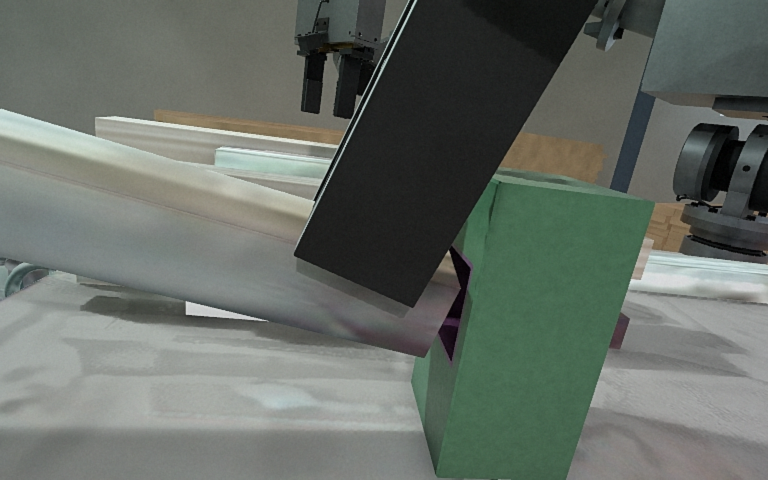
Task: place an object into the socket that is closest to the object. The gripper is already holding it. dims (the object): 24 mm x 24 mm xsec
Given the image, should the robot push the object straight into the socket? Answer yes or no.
No. Swing the object's tail end 9 degrees toward the bottom of the picture and 4 degrees to the far side, pivoting on its leading end. Twist it 13 degrees counterclockwise, as seen from its tail end. Move the object 3.4 mm to the far side. Then guide it straight in.
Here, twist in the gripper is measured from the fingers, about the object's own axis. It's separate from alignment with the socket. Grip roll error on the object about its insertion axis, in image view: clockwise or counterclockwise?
clockwise
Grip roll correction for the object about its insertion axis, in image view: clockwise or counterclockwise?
counterclockwise
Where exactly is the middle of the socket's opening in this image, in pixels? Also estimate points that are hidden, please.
[448, 295]
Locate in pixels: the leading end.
[435, 296]
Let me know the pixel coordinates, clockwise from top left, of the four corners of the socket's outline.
[445, 237], [471, 268], [451, 362], [430, 315]
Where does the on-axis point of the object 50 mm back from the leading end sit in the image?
[255, 248]
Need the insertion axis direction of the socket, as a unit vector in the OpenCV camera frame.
[0.99, 0.10, 0.14]
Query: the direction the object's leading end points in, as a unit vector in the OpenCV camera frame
[0.95, 0.27, 0.18]
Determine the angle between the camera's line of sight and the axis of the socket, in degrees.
73 degrees
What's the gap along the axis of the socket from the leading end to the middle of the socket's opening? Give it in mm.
4.5 mm
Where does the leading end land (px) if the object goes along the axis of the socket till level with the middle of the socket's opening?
[451, 298]
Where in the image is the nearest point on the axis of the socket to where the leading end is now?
[432, 294]
